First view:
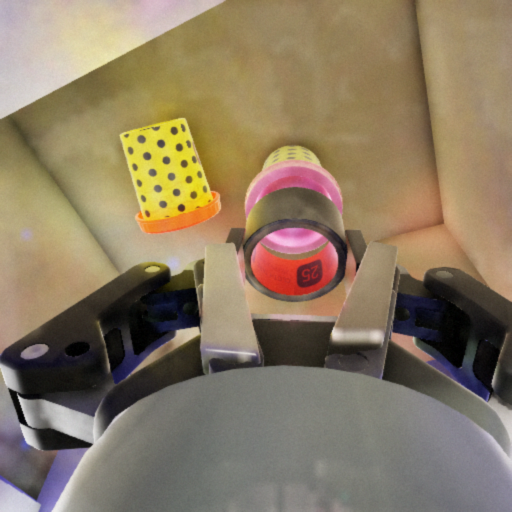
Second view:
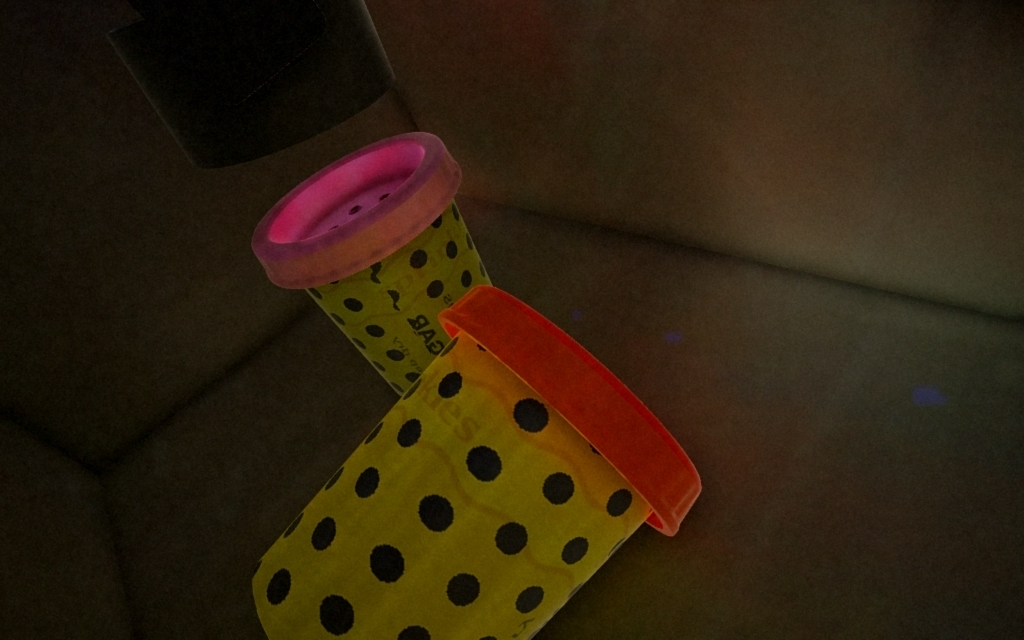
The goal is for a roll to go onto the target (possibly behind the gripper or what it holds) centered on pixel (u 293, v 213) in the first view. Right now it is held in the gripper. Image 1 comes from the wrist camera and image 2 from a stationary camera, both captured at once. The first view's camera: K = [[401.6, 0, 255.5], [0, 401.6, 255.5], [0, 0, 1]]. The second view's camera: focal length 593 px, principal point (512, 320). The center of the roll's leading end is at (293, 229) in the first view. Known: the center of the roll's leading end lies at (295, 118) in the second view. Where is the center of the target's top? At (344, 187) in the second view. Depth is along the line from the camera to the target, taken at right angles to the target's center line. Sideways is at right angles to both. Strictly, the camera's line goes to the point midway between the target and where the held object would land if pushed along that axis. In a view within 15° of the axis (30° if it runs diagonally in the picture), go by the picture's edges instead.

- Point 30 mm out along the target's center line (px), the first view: (294, 244)
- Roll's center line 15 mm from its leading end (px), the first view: (293, 248)
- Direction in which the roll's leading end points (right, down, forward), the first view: [0.07, -0.62, 0.78]
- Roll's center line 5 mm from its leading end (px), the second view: (283, 95)
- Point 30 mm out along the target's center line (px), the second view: (263, 60)
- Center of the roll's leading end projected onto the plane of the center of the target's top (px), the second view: (341, 189)
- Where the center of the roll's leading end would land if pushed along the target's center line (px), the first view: (293, 212)
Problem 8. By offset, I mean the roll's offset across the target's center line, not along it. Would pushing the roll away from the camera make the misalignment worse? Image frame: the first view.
No
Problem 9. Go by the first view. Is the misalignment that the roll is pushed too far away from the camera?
No
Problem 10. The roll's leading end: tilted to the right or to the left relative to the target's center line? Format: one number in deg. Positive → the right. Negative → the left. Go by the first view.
1
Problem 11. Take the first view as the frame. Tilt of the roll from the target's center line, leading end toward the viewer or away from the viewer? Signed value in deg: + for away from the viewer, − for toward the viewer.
-5
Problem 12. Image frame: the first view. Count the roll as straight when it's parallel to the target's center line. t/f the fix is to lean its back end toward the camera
true
